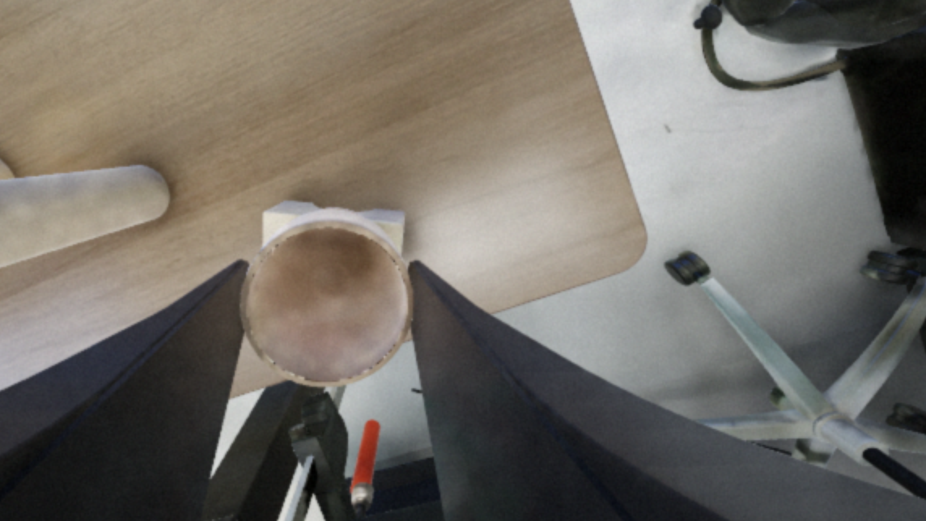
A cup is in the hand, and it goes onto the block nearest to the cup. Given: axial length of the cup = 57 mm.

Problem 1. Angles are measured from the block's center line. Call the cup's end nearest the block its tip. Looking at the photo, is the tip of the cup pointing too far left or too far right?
It's pointing too far left.
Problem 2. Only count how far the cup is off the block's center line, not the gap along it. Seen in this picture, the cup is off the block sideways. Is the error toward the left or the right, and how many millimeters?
Toward the right, 2.9 mm
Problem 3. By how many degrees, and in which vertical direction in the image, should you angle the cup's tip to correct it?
5° up
